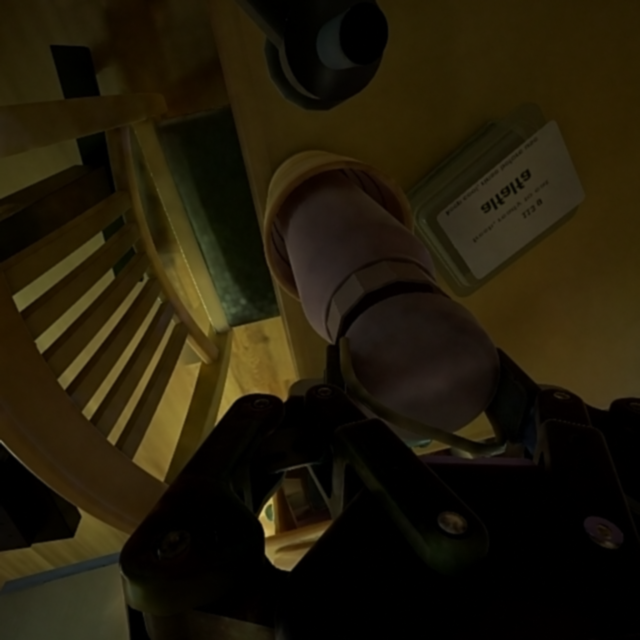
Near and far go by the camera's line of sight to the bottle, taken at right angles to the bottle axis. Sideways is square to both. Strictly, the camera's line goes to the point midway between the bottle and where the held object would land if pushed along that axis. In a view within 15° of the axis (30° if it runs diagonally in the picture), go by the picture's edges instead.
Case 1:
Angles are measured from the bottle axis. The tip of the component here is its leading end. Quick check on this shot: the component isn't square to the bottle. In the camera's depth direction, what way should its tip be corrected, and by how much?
Toward the camera, 9°
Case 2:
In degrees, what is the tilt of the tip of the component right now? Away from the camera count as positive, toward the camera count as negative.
+9°
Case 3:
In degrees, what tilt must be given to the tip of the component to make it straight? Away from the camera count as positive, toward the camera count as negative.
-9°
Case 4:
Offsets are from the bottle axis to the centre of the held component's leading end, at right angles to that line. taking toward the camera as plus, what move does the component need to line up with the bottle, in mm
+7.9 mm
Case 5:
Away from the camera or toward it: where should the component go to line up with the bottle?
Toward it
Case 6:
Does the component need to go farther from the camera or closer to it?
Closer to the camera, by 7.9 mm.
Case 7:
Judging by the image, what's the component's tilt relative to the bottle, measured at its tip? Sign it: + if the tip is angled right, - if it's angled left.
8°
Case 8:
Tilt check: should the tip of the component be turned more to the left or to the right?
left
